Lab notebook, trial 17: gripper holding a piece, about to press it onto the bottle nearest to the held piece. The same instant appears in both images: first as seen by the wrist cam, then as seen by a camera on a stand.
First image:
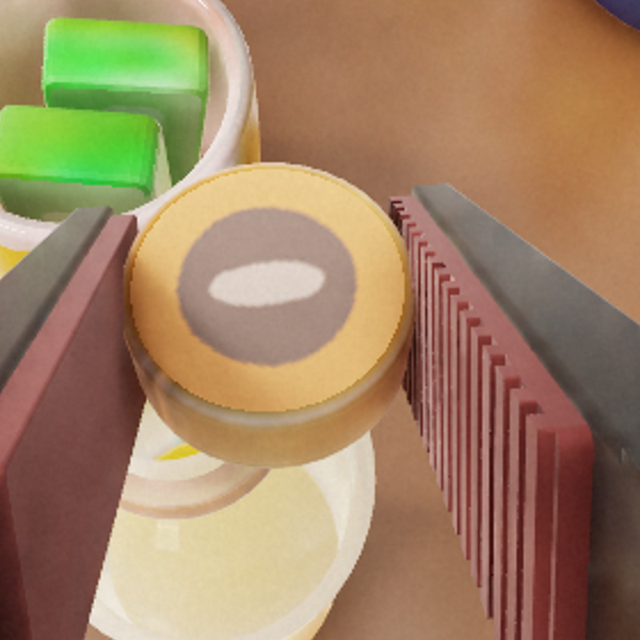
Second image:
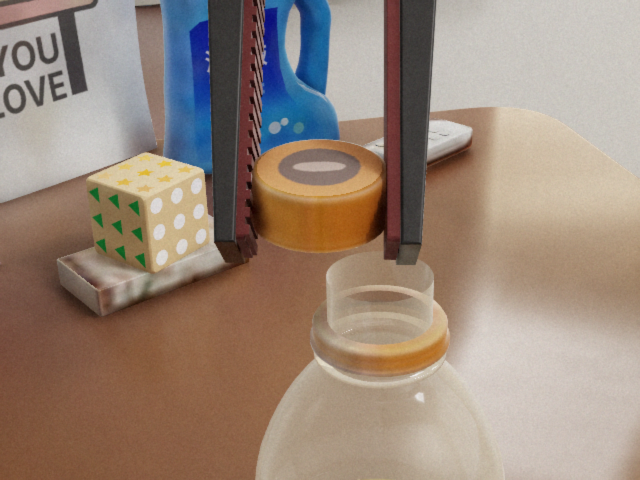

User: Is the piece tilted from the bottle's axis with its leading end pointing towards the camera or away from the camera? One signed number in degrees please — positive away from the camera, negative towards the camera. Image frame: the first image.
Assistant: -5

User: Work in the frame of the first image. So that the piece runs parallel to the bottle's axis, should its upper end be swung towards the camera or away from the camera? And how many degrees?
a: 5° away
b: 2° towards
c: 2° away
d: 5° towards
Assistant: d

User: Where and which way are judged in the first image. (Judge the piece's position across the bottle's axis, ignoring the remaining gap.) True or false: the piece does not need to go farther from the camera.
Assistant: False

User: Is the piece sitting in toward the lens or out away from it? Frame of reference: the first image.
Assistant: in

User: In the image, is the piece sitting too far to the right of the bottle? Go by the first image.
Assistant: Yes

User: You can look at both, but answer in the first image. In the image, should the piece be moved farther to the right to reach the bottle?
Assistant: No

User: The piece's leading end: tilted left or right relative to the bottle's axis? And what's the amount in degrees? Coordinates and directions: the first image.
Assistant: right, 1°
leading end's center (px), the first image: [271, 337]
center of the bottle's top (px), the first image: [171, 390]
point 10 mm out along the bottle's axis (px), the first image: [164, 368]
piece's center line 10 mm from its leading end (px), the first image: [268, 299]
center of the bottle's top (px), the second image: [379, 316]
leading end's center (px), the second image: [319, 217]
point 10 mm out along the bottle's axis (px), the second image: [380, 280]
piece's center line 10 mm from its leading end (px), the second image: [319, 180]
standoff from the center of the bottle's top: 25.8 mm
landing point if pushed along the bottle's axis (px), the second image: [322, 311]
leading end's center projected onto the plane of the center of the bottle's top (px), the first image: [272, 401]
